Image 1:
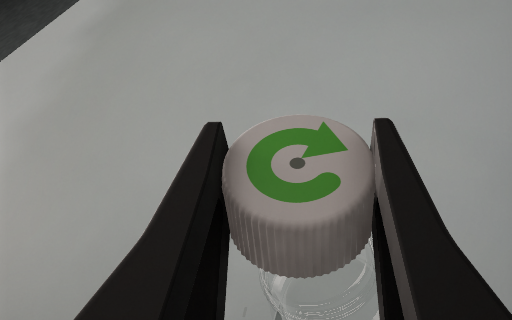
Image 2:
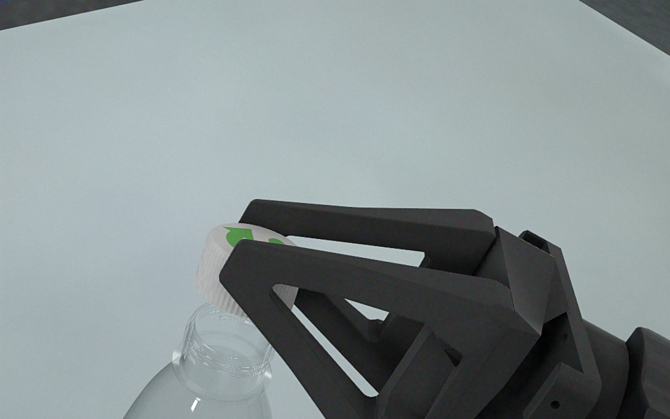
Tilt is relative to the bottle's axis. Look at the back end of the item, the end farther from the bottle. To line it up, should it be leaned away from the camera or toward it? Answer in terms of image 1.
Away

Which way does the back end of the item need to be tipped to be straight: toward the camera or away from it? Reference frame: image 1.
The back end needs to be tipped away from the camera.

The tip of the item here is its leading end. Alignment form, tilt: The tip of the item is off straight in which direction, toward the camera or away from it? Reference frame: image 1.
The tip is off straight by 5° away from the camera.

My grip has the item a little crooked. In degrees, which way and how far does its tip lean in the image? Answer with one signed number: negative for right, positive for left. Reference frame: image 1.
13°

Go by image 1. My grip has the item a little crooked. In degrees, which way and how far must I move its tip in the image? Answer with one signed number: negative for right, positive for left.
-13°

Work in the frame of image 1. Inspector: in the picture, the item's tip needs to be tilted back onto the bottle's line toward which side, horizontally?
Right

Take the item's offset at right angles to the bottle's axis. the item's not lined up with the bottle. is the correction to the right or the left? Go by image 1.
to the left
